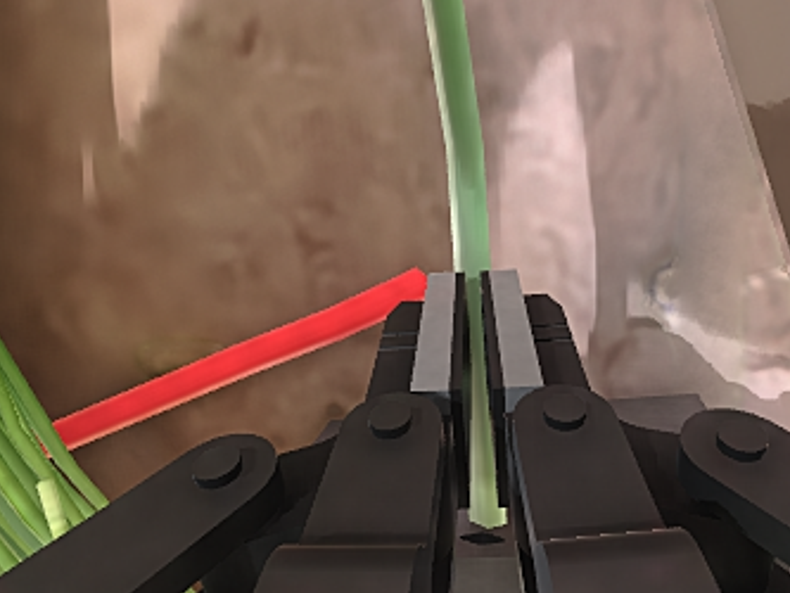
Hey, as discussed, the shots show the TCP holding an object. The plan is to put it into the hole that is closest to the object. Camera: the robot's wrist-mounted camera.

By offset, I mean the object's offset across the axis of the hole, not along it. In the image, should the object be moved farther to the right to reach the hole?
No
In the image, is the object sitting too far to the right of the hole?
Yes
